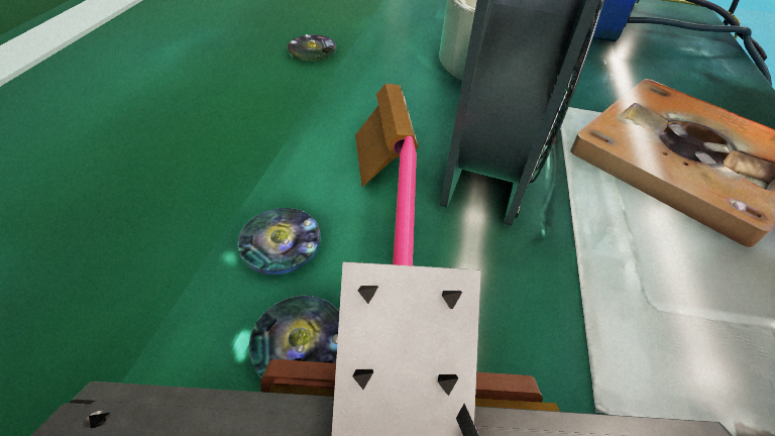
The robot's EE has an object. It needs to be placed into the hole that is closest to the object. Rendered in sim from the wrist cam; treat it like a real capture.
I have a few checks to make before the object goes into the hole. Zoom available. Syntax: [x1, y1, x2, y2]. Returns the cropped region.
[340, 90, 450, 200]
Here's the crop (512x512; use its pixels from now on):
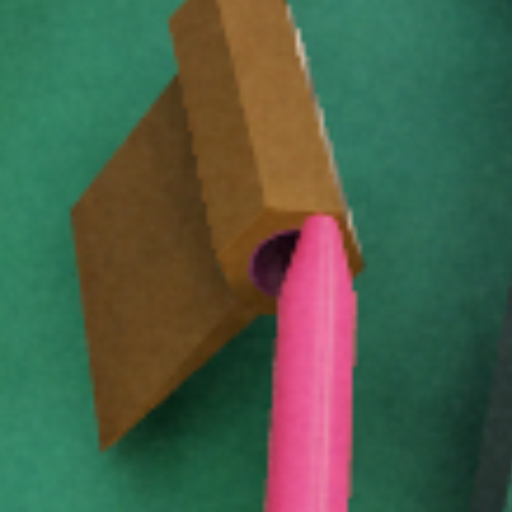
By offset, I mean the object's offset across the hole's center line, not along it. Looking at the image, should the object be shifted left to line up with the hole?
Yes
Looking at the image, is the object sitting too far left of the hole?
No
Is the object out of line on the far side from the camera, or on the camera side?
On the camera side, 5 mm.
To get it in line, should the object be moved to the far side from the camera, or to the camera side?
To the far side from the camera, 5 mm.
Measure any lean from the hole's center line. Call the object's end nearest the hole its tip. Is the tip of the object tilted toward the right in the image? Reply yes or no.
yes
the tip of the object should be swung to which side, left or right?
left
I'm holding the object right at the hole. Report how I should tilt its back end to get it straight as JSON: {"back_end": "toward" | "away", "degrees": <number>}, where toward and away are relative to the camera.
{"back_end": "toward", "degrees": 4}
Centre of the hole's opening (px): [291, 264]
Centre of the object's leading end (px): [320, 227]
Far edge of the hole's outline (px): [299, 294]
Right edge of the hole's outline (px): [331, 253]
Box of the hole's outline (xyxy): [251, 231, 331, 295]
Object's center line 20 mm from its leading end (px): [313, 361]
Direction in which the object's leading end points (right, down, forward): [0.07, -0.82, 0.57]
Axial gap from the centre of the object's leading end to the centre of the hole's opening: 1 mm
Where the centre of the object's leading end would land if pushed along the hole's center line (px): [319, 222]
